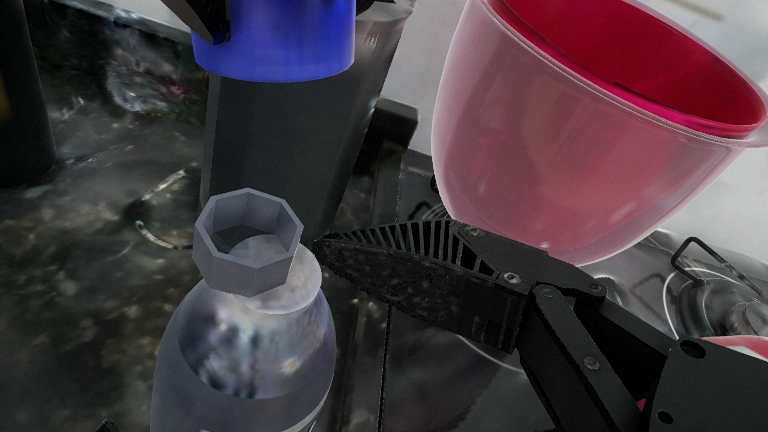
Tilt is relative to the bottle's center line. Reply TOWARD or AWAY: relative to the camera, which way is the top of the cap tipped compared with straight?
AWAY

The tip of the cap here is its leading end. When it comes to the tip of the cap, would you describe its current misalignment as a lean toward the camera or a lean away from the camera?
Toward

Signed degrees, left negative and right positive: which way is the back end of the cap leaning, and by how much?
-14°

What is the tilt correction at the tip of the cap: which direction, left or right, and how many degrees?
Left, 14°

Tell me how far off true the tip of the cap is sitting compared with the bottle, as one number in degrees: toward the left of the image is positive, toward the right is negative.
-14°

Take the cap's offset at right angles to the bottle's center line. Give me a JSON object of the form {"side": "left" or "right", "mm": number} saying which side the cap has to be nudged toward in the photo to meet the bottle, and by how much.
{"side": "right", "mm": 2}

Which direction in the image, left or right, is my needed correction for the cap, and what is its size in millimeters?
Right, 2 mm

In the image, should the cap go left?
No

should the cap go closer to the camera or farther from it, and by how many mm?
closer to the camera, 10 mm
